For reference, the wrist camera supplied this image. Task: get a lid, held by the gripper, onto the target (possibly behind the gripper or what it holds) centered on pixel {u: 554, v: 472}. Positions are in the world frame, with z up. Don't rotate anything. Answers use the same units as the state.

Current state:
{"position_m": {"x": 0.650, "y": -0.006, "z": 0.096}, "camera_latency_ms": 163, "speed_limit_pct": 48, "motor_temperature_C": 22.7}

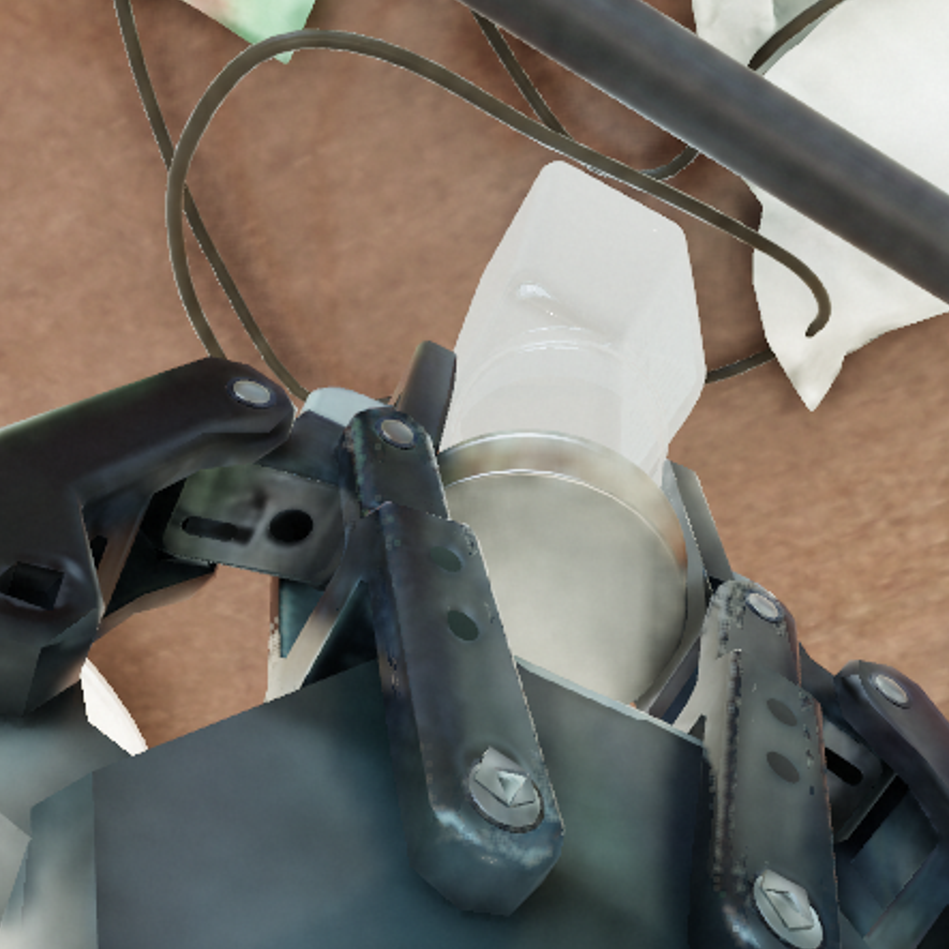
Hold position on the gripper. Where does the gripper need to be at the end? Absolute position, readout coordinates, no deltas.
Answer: {"x": 0.650, "y": -0.006, "z": 0.096}
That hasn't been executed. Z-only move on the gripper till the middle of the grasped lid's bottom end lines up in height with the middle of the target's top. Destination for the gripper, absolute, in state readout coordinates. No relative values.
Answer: {"x": 0.650, "y": -0.006, "z": 0.072}
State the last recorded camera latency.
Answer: 163 ms
